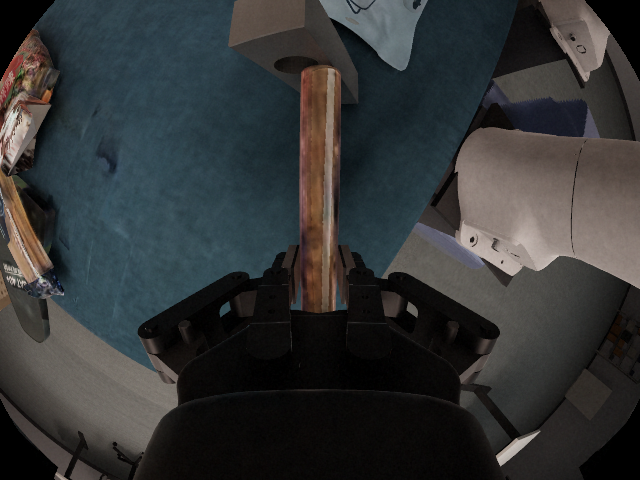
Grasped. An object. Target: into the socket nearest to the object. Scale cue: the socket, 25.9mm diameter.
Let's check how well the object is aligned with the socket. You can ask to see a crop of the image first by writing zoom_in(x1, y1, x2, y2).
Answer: zoom_in(220, 30, 410, 220)
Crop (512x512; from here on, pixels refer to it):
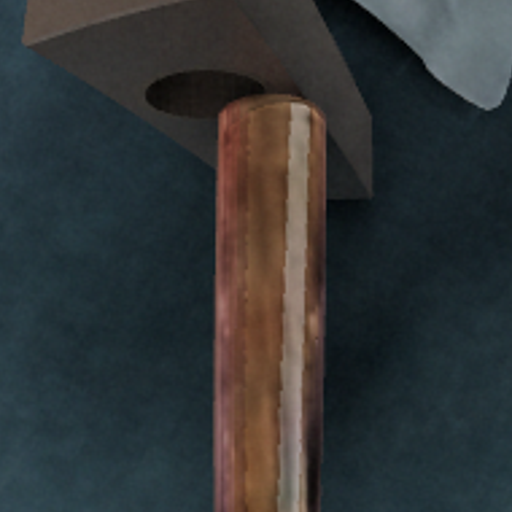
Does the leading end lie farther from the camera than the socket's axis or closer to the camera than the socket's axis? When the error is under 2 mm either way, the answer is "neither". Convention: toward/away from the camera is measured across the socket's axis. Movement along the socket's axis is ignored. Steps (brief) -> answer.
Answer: Leading end at (272, 111), socket at (205, 95)
Gap along the axis ≈ 0.3 mm
Pushed straight in, it lands at (272, 110)
Its miss has a component of 14.0 px farther from the camera
Scale that way ≈ 1.74 px/mm
Offset = 14.0 / 1.74 = 8.0 mm
So: Farther
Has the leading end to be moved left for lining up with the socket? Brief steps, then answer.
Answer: Leading end at (272, 111), socket at (205, 95)
Gap along the axis ≈ 0.3 mm
Pushed straight in, it lands at (272, 110)
Its miss has a component of 66.5 px right
Scale that way ≈ 4.6 px/mm
Offset = 66.5 / 4.6 = 14.5 mm
So: Yes
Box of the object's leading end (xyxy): [219, 90, 324, 129]
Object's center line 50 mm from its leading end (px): (269, 320)
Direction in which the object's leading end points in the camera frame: [0.01, -0.96, -0.27]
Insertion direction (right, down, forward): [0.01, -0.96, -0.27]
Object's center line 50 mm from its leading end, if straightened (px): (270, 320)
